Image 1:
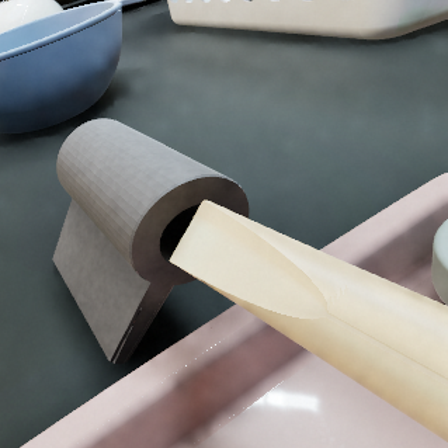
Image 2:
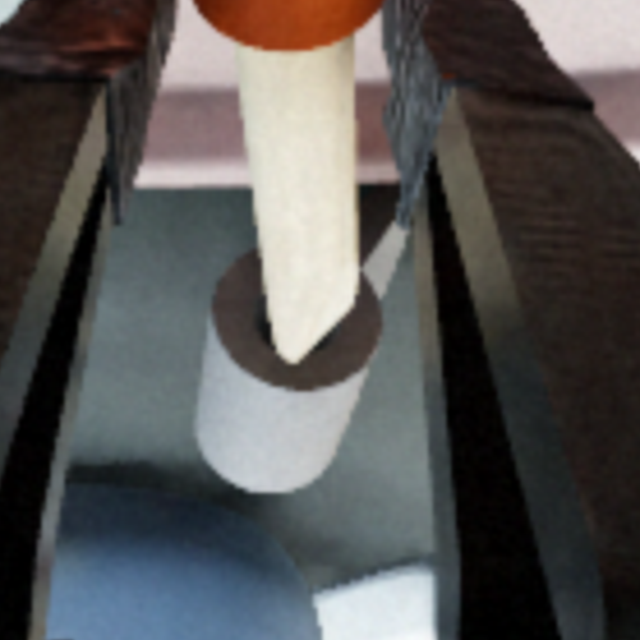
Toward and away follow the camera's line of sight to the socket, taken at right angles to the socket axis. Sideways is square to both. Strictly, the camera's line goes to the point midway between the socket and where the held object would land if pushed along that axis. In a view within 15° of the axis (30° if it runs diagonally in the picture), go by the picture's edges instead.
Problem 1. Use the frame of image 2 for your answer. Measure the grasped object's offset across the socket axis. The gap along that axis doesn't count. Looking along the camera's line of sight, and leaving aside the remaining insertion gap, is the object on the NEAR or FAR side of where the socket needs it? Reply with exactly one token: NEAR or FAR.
NEAR

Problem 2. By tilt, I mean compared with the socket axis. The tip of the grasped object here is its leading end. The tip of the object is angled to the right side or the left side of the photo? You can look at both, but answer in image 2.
It is angled to the right side.

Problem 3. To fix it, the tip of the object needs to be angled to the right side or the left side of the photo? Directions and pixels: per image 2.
It needs to be angled to the left side.

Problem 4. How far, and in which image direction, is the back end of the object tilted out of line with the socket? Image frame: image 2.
9° to the left

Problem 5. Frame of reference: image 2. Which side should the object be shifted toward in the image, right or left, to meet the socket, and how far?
Left, 3.0 mm

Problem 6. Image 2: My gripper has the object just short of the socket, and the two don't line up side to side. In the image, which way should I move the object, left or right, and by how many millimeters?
Left, 3.0 mm

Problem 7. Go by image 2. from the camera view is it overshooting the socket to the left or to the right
to the right

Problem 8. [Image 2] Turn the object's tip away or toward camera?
toward

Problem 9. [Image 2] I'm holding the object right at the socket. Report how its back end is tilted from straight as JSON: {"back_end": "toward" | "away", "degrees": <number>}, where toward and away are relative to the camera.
{"back_end": "toward", "degrees": 3}
